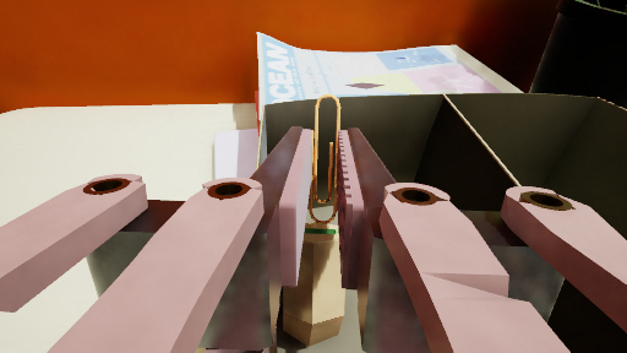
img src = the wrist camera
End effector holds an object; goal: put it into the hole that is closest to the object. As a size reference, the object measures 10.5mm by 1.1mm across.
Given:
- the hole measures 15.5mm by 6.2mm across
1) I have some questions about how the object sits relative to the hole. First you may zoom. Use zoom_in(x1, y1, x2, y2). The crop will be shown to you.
zoom_in(260, 120, 390, 250)
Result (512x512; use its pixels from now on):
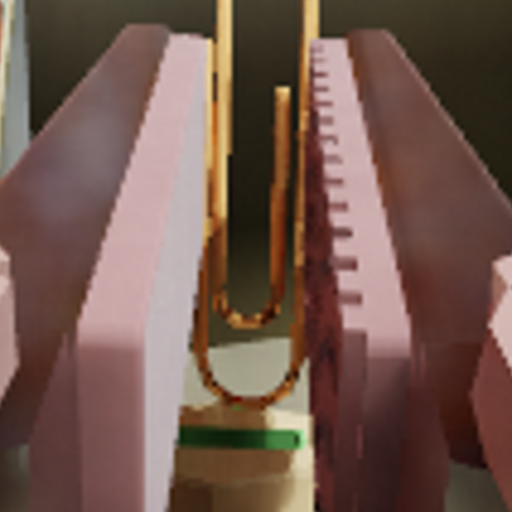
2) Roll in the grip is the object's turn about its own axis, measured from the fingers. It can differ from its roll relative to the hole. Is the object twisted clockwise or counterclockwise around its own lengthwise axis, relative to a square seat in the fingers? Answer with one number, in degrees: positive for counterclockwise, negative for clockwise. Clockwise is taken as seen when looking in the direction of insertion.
-5
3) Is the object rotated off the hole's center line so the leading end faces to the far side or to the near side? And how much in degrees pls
Far side, 3°
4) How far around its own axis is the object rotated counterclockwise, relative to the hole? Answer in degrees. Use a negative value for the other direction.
-4
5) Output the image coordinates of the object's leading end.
(247, 409)
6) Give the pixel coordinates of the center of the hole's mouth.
(221, 437)
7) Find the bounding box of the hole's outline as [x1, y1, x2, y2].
[138, 425, 301, 450]
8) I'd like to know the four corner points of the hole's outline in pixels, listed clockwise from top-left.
(145, 425), (300, 430), (301, 450), (138, 444)
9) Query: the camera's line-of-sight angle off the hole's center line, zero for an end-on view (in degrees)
72°
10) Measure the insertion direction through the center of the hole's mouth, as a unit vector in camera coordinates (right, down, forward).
[-0.01, 0.99, 0.13]
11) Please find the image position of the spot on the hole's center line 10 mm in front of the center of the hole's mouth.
(222, 336)
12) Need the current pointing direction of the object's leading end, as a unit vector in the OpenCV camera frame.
[-0.02, 0.98, 0.19]
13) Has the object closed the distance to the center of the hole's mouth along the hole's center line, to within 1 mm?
No
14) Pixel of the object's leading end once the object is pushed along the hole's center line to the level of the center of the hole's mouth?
(246, 445)
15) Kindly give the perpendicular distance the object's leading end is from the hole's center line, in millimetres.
3.4 mm
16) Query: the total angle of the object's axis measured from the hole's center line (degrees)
3°
